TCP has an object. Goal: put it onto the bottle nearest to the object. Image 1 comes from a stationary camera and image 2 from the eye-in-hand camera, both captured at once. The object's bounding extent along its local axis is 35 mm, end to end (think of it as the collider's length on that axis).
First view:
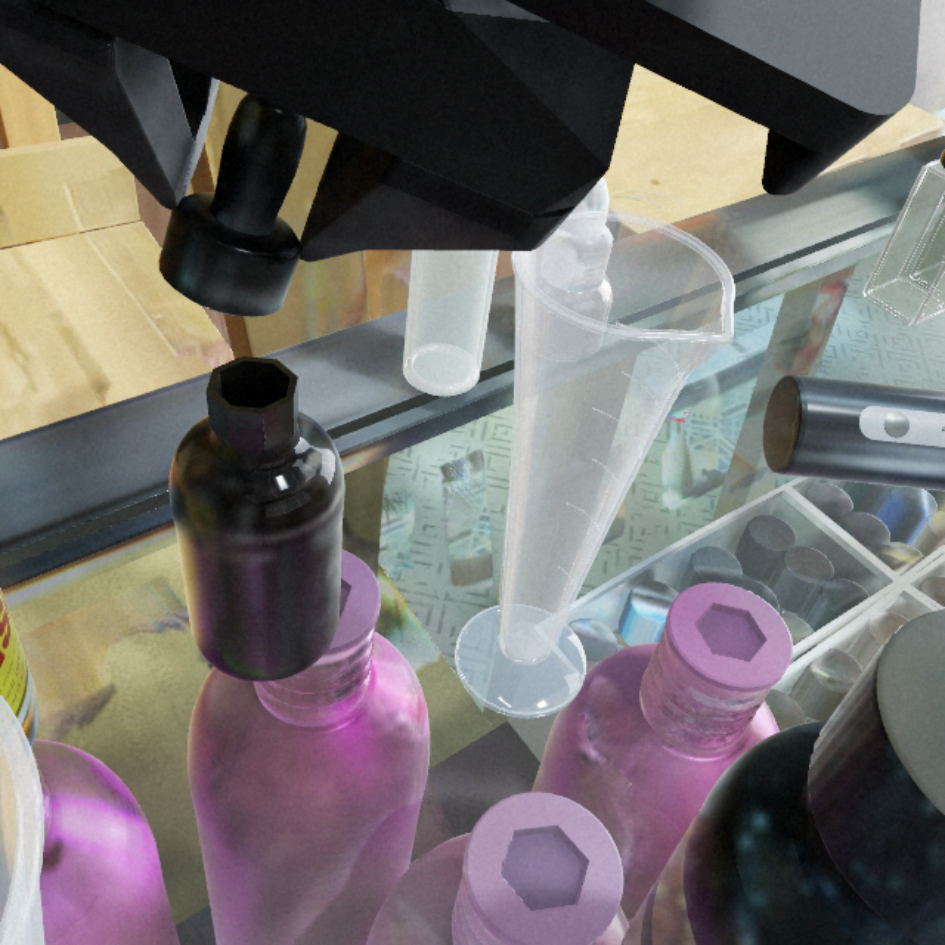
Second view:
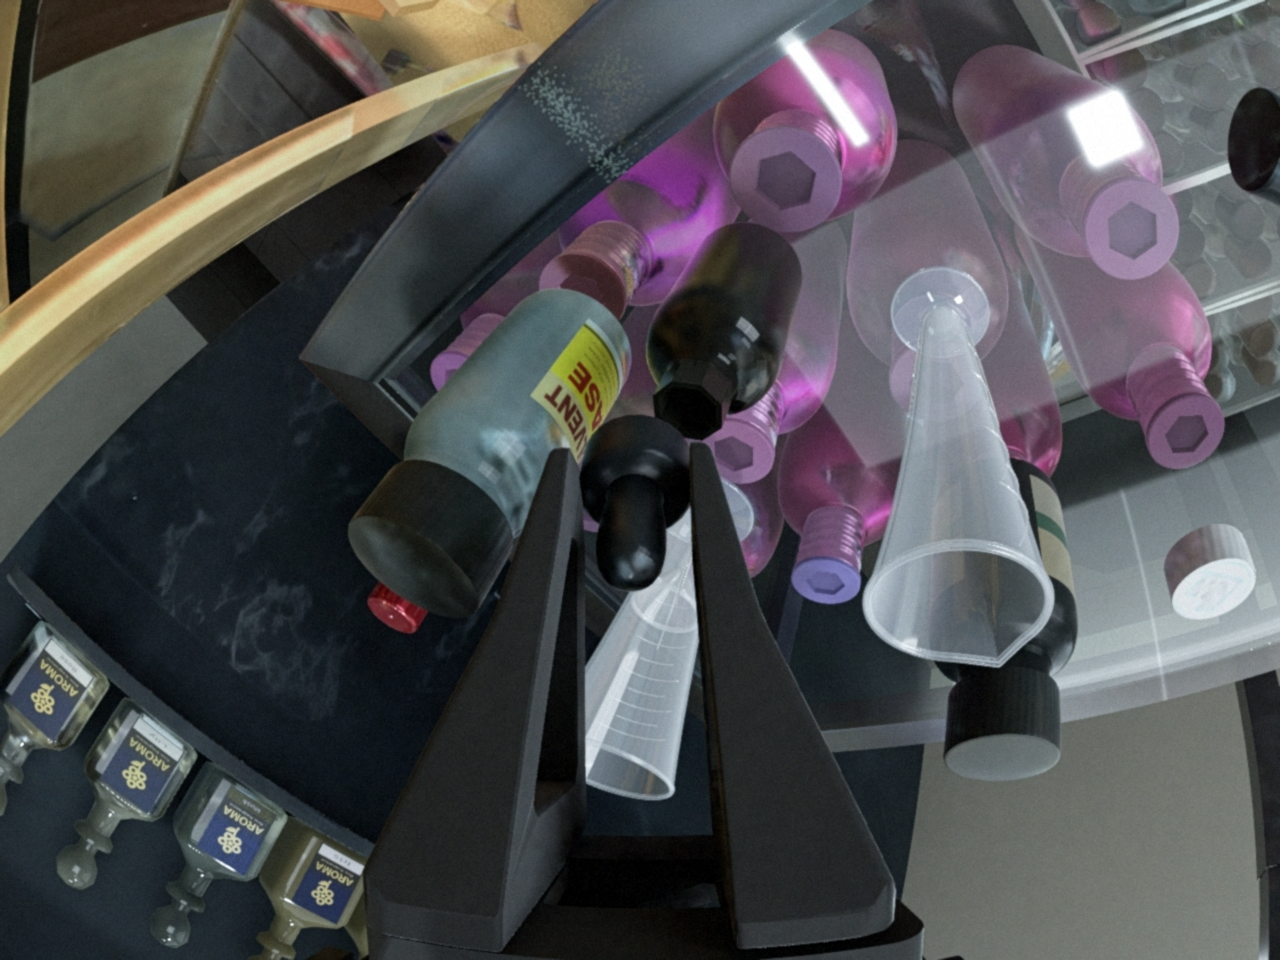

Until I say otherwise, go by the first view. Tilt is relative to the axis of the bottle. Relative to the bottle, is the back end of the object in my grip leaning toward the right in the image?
Yes
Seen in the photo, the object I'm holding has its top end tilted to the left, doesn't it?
No
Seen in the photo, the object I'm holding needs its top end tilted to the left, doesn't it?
Yes
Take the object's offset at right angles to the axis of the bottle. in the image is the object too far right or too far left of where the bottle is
too far left
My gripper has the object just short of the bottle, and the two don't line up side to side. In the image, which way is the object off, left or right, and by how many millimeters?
Left, 4.3 mm
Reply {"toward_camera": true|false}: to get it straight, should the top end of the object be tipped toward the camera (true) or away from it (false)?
{"toward_camera": true}
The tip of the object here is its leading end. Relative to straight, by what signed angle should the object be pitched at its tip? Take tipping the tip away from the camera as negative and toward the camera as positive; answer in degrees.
-5°
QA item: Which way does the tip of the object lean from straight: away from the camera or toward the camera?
The tip leans 5° toward the camera.
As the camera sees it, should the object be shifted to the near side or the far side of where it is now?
the near side
